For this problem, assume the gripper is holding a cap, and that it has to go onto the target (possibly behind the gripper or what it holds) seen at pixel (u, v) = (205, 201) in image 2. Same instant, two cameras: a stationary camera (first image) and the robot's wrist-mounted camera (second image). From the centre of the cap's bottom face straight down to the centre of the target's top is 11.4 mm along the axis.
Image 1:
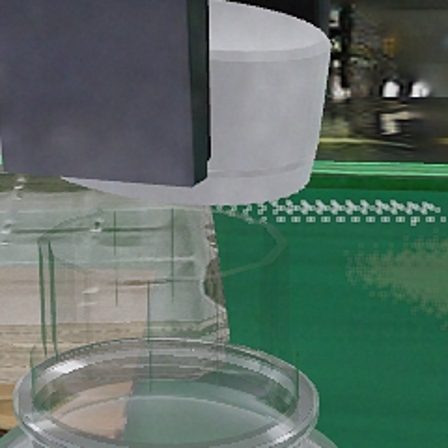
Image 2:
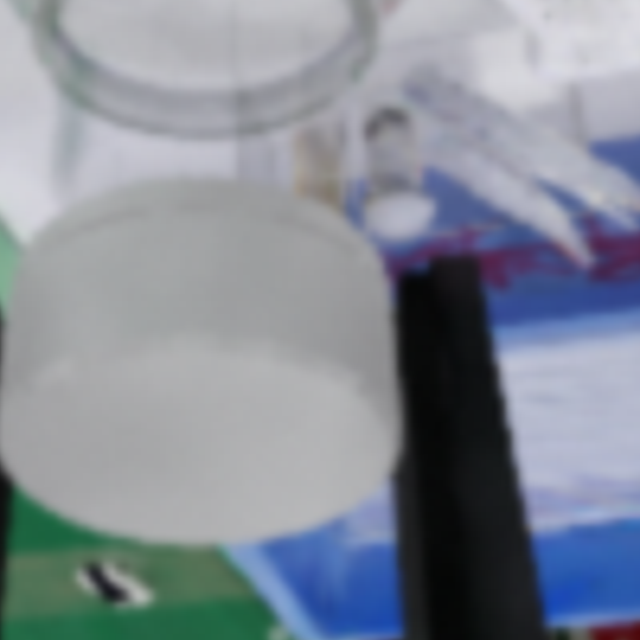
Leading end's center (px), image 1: (161, 156)
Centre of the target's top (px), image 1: (161, 240)
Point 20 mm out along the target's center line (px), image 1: (158, 93)
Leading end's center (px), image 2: (200, 295)
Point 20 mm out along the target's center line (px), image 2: (206, 373)
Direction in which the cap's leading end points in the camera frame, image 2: [0.00, -0.74, 0.68]
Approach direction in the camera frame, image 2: [-0.01, -0.82, 0.57]
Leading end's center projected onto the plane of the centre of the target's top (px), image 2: (200, 200)
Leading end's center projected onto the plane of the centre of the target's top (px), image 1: (163, 239)

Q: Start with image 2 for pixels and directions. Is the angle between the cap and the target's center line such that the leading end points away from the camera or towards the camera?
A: Away

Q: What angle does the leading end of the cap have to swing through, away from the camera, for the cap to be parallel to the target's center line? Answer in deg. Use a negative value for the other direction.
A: -8

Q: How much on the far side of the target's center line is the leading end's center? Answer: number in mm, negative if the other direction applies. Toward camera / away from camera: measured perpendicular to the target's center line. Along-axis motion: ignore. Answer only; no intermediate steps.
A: -0.1

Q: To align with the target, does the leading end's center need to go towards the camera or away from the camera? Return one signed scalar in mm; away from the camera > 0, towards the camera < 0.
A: 0.1

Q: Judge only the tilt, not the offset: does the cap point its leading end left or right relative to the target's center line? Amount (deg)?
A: 1° right
